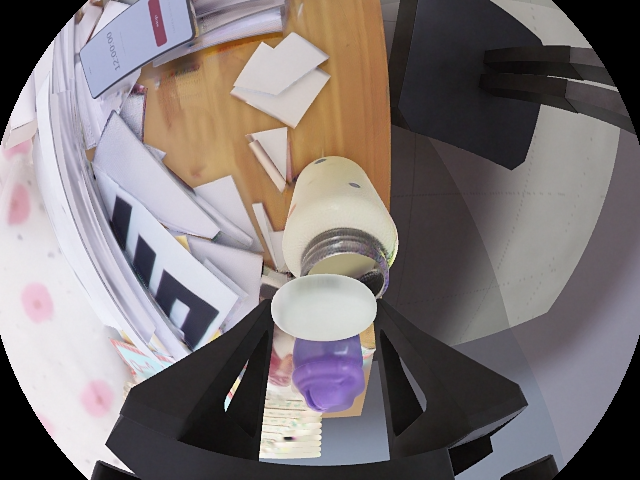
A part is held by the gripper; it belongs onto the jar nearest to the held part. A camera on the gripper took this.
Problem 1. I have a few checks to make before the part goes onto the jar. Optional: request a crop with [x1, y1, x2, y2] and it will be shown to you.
[180, 170, 430, 420]
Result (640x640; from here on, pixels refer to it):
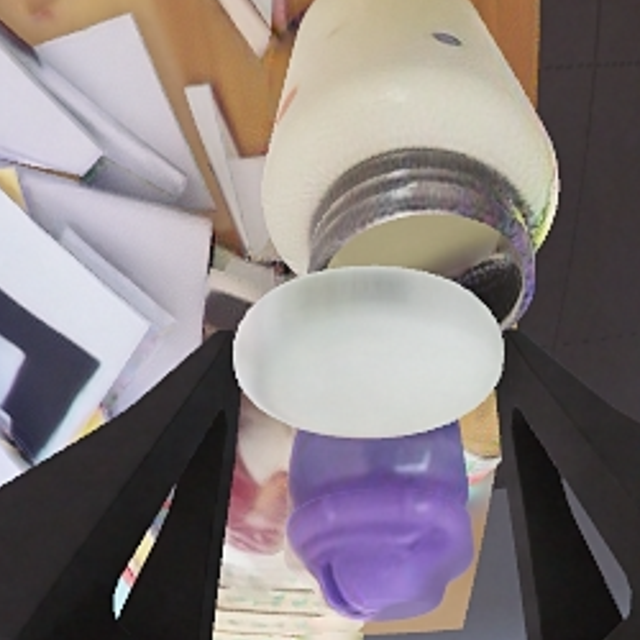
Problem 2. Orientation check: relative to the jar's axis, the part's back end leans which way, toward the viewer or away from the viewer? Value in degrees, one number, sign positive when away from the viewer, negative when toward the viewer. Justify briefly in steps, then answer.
If it were straight, the part would be seen about 49° from end-on
It's seen about 59° from end-on
Its back end leans 59 - 49 = 10° away from the viewer, so its leading end points toward the viewer
Final answer: +10
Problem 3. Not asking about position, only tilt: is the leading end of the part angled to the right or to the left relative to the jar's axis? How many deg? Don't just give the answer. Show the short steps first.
Leading end at (368, 330)
10 mm back along its center line: (368, 375)
If it were straight, that would be at (369, 370)
The difference has a component of 1.2 px to the left
At about 5.43 px/mm, that's 1.2 / 5.43 = 0.2 mm
Its back end leans asin(0.2 / 10) = 1° that way, so its leading end points to the right
Final answer: right, 1°
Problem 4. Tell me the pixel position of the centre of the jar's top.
(424, 295)
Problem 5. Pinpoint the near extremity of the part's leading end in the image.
(356, 259)
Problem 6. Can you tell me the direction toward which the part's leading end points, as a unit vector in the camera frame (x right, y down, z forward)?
[0.00, -0.70, 0.72]
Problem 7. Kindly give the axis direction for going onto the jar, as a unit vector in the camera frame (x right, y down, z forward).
[-0.01, -0.56, 0.83]
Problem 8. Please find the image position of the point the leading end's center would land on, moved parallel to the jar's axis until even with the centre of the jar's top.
(367, 295)
